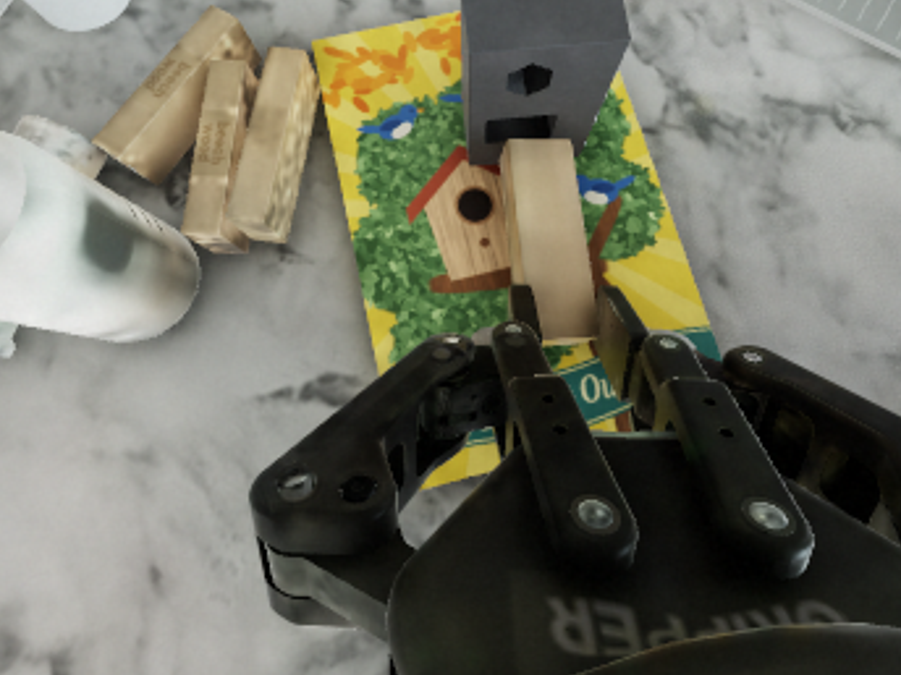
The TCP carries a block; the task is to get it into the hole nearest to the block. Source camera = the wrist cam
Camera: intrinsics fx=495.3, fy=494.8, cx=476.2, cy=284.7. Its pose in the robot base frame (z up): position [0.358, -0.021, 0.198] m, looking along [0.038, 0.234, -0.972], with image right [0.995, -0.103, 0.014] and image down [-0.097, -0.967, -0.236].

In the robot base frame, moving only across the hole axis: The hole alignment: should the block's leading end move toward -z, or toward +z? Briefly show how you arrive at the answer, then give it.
Move to the right ≈ -4.2 mm, along [0.98, 0.00, 0.18]
Move away from the viewer ≈ -8.4 mm, along [0.18, 0.00, -0.98]
z: -4.2 × 0.18 + -8.4 × -0.98 = 7.5 mm
=> +z
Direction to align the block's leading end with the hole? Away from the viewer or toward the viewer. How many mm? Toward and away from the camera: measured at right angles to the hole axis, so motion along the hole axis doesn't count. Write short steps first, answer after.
Leading end at (534, 148), hole at (520, 129)
Gap along the axis ≈ 4.3 mm
Pushed straight in, it lands at (532, 138)
Its miss has a component of 11.5 px away from the viewer
Scale that way ≈ 1.36 px/mm
Offset = 11.5 / 1.36 = 8.5 mm
=> 8.5 mm toward
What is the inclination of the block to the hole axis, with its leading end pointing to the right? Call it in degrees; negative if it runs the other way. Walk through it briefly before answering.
Leading end at (534, 148)
50 mm back along its center line: (551, 274)
If it were straight, that would be at (552, 274)
The difference has a component of 1.1 px to the left
At about 2.83 px/mm, that's 1.1 / 2.83 = 0.4 mm
Its tail end leans asin(0.4 / 50) = 0° that way
=> 0
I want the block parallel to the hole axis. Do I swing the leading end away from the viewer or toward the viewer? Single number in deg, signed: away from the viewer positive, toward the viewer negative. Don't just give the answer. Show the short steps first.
If it were straight, the block would be seen about 62° from end-on
It's seen about 61° from end-on
Its tail end leans 62 - 61 = 1° toward the viewer, so its leading end points away from the viewer
=> -1
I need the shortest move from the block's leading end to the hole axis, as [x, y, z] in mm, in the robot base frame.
[-5.6, 0.0, 7.5]
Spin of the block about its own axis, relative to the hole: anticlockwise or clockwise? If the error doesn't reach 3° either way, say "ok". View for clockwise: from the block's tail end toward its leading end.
clockwise
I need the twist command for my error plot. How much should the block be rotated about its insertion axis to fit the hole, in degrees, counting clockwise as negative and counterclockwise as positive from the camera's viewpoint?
9°
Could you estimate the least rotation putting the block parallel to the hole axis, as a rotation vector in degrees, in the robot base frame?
[1, 0, 1]
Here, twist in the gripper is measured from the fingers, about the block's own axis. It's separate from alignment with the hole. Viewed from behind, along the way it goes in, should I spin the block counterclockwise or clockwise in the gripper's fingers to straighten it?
counterclockwise
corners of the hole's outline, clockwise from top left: (486, 120), (558, 114), (551, 137), (484, 143)
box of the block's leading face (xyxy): [498, 137, 571, 159]
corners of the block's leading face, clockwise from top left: (507, 137), (571, 138), (558, 159), (498, 158)
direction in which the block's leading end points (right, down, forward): [-0.09, -0.96, 0.26]
